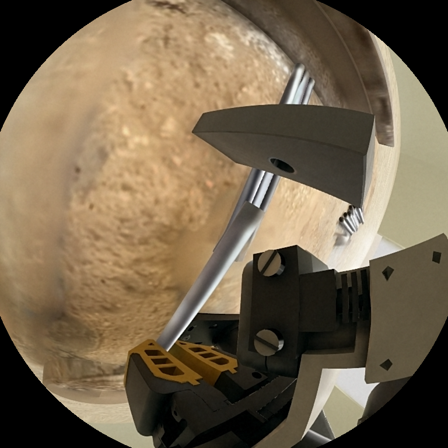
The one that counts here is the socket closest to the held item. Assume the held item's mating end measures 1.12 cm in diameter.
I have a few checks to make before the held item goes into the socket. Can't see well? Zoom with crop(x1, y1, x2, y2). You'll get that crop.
crop(190, 140, 360, 310)
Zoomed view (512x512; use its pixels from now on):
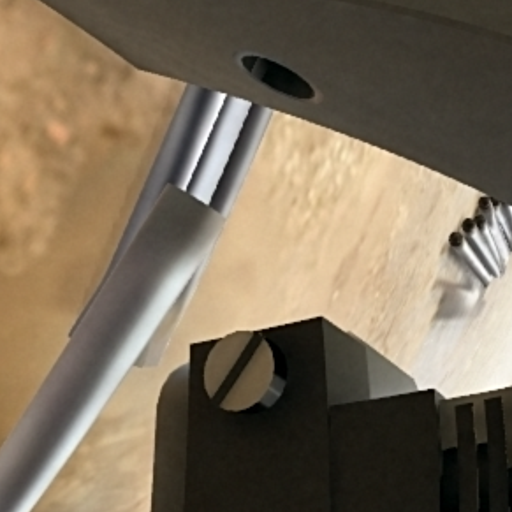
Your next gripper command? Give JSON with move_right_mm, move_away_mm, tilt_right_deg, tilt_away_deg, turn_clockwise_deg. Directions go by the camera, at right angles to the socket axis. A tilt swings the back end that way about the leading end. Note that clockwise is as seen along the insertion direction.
{"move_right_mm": 2.5, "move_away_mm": 0.7, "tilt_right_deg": 4, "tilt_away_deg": 3, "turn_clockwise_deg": 0}
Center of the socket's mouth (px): [277, 77]
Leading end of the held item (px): [197, 201]
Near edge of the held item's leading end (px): [198, 198]
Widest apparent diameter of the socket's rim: 82 px
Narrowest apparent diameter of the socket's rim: 24 px
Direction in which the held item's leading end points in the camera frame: [0.52, -0.84, -0.12]
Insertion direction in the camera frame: [0.46, -0.87, -0.16]
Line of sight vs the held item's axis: 86°
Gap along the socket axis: 25.0 mm
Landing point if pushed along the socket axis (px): [265, 69]
